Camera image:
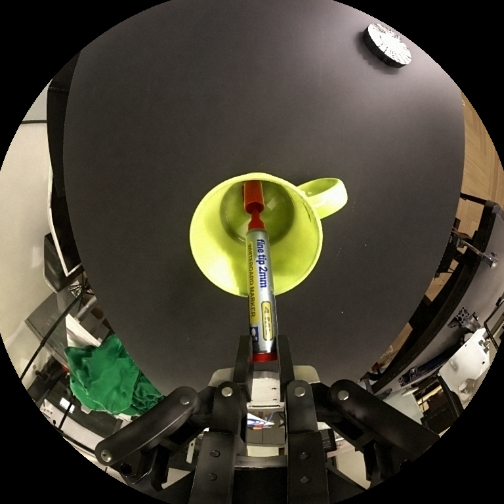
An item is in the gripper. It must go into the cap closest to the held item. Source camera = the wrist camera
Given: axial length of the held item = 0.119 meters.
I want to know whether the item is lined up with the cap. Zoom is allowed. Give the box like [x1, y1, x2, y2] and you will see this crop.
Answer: [200, 160, 300, 260]
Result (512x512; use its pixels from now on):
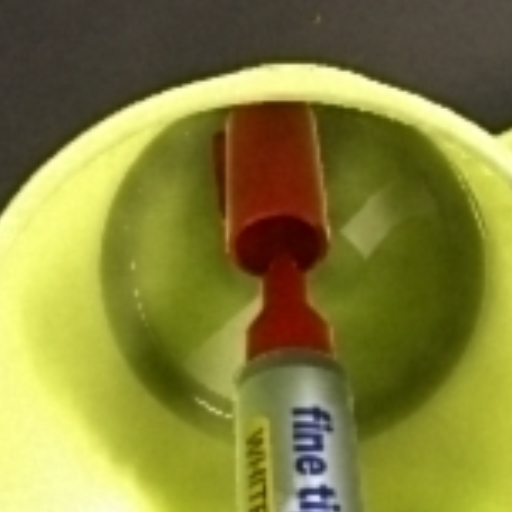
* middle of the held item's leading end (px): (281, 253)
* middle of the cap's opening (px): (278, 246)
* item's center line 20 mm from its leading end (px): (288, 346)
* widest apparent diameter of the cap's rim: 88 px
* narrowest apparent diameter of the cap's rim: 59 px
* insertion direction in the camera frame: [-0.04, -0.88, 0.48]
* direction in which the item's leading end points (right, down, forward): [-0.05, -0.87, 0.48]
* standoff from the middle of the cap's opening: 1 mm
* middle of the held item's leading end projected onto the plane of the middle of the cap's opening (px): (281, 247)
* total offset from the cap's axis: 1 mm
